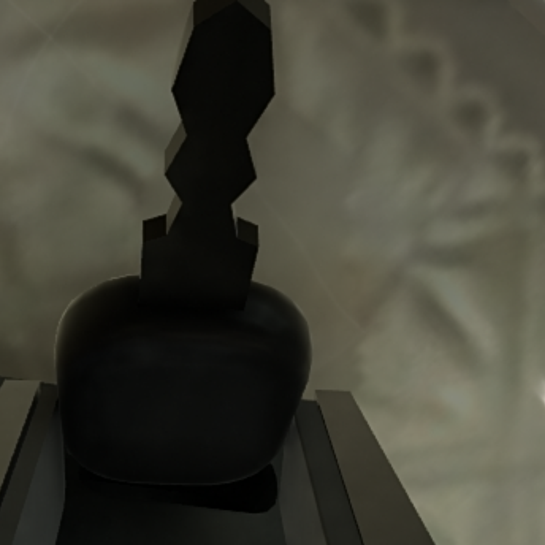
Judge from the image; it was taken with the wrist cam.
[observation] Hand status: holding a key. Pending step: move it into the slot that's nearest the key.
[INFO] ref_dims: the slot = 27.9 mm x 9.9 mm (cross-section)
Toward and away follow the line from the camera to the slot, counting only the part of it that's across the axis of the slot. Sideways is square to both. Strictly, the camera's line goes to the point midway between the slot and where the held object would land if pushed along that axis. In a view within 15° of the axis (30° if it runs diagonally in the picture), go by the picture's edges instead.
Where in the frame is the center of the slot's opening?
[179, 472]
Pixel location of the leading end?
[167, 461]
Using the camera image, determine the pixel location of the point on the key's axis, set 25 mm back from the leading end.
[182, 359]
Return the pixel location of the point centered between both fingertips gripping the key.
[174, 447]
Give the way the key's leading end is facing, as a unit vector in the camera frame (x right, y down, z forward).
[-0.04, 0.44, 0.90]
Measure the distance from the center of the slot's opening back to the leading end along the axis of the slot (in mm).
2 mm
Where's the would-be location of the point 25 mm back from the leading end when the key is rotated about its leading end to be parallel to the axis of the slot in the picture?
[225, 346]
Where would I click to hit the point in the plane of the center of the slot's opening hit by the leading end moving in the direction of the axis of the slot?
[162, 471]
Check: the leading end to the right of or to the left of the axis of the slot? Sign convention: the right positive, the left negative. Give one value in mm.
-2
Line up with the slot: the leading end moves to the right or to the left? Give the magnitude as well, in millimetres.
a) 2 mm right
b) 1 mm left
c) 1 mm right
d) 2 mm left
a
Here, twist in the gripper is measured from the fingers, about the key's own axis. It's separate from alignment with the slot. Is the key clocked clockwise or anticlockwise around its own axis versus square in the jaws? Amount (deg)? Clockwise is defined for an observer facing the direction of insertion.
anticlockwise, 1.5°
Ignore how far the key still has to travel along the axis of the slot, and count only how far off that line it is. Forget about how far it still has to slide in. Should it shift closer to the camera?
No
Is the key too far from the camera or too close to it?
Too close to the camera, by 1 mm.
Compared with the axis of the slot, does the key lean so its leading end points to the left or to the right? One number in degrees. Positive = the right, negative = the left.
7.7
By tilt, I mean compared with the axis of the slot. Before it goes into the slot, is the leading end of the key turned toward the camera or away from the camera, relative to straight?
away
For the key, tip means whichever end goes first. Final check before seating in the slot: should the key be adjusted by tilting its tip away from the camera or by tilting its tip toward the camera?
It should be adjusted by tilting its tip 9.0° toward the camera.
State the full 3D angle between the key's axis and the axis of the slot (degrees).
11.8°
